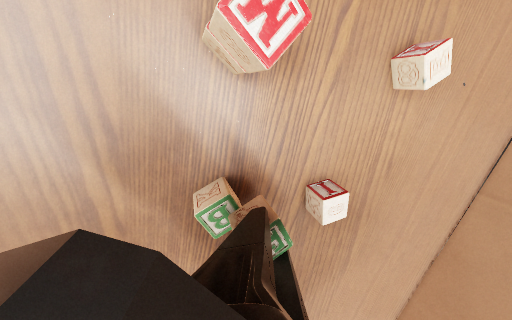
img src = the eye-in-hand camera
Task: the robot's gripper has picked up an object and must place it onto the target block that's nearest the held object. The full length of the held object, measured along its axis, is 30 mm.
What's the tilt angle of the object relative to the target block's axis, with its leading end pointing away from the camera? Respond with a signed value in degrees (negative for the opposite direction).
+1

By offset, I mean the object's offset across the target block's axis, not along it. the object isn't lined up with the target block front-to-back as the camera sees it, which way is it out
back, away from the camera

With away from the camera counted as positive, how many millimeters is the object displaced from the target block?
9 mm

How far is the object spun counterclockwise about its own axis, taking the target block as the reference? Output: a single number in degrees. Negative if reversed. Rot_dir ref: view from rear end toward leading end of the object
0

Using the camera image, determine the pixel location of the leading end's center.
x=252, y=217

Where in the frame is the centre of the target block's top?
x=222, y=217

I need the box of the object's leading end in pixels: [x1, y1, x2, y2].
[226, 193, 275, 239]

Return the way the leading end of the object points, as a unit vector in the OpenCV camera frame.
[-0.36, -0.33, 0.87]

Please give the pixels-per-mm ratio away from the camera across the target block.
1.1

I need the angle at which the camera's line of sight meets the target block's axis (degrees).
39 degrees

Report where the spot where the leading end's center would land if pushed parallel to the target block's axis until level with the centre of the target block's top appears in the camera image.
x=251, y=215

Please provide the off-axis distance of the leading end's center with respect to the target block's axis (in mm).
23 mm
